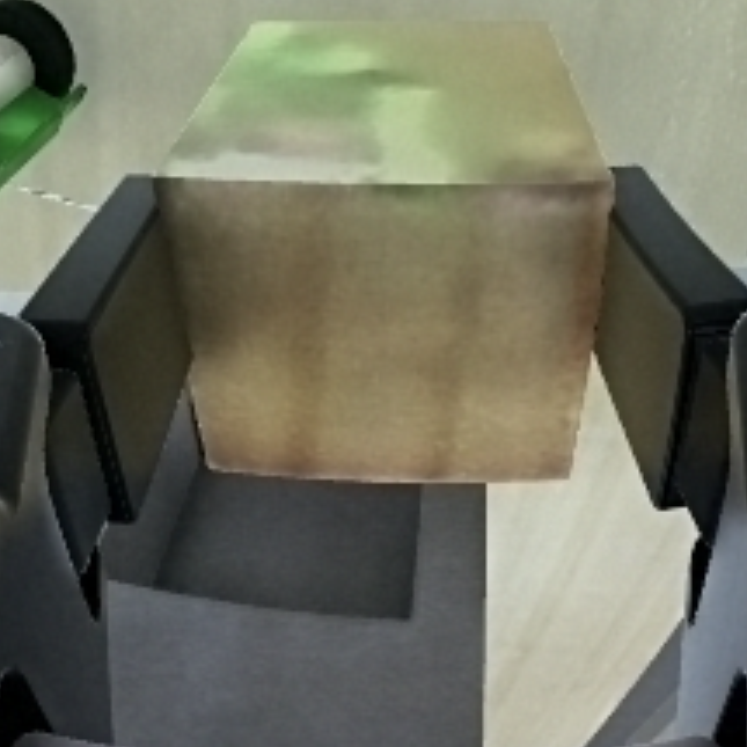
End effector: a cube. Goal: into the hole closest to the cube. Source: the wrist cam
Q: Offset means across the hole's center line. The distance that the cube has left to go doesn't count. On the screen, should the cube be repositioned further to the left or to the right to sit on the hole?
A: It should be repositioned further to the left.
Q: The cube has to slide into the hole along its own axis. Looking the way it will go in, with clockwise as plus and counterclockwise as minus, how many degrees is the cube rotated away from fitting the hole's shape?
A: -1.7°
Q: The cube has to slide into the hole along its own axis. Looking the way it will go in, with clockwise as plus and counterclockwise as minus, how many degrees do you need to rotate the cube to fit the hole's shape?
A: +1.7°
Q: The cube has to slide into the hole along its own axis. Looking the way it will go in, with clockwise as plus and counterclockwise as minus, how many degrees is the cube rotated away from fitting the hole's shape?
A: -1.7°
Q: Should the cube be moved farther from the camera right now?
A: No
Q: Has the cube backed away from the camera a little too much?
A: Yes
